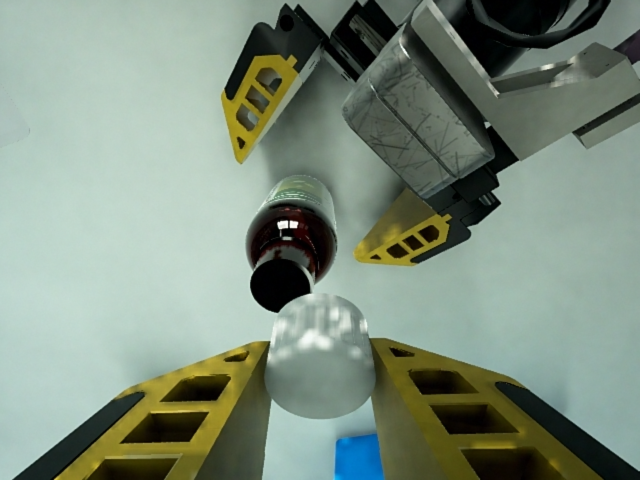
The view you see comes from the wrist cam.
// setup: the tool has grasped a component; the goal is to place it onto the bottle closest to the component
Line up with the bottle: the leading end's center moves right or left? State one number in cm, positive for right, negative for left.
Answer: -1.53
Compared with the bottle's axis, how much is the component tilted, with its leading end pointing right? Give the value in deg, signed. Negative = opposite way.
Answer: 0
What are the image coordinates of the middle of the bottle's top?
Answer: (282, 287)
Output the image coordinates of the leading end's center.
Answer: (320, 331)
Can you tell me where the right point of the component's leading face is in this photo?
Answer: (366, 336)
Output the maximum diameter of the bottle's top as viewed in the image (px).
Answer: 65
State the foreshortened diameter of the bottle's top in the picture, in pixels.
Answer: 55
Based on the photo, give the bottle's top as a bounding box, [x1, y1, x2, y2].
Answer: [249, 258, 314, 313]
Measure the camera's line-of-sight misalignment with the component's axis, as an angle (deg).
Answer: 42
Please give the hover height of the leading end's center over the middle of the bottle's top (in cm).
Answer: 2.54
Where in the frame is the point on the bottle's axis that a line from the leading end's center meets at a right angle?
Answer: (272, 330)
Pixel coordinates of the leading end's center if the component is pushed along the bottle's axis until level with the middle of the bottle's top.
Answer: (320, 288)
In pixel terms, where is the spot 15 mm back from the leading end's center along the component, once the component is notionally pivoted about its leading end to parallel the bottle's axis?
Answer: (320, 368)
